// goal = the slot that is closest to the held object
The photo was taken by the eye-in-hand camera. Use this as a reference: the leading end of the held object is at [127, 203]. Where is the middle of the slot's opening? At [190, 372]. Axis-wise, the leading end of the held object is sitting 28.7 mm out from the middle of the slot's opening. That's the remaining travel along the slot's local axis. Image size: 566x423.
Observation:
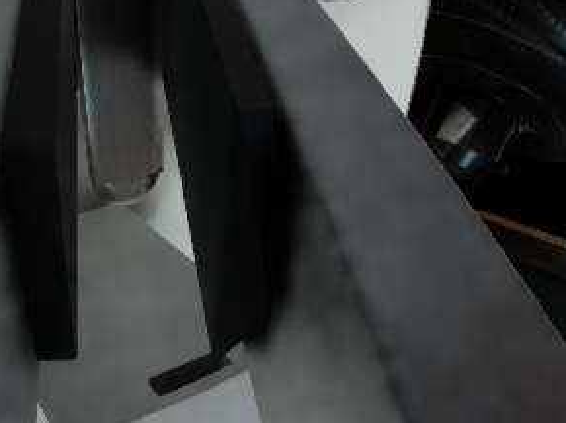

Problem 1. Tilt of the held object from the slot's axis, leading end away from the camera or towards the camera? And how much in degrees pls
away, 8.7°

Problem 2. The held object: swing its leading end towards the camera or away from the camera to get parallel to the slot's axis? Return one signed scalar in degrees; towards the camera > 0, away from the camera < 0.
8.7

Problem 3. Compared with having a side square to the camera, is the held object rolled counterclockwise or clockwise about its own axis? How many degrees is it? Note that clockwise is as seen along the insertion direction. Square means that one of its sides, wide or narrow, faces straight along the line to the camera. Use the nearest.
counterclockwise, 15.3°

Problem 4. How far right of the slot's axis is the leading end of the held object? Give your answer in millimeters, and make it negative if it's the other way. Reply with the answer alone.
-5

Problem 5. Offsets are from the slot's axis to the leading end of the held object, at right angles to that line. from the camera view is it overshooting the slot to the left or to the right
to the left

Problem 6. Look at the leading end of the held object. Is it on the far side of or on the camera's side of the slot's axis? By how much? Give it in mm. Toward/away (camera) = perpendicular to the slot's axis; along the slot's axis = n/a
far side, 3 mm

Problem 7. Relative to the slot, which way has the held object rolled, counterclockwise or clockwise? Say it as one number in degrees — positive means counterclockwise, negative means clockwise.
-8.2

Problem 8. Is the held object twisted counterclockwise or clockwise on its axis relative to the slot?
clockwise

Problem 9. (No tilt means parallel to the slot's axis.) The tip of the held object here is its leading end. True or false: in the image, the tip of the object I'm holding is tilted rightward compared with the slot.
False
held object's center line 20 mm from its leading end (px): [118, 66]
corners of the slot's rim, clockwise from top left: [145, 379], [218, 348], [234, 363], [159, 396]
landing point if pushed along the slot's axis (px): [154, 364]
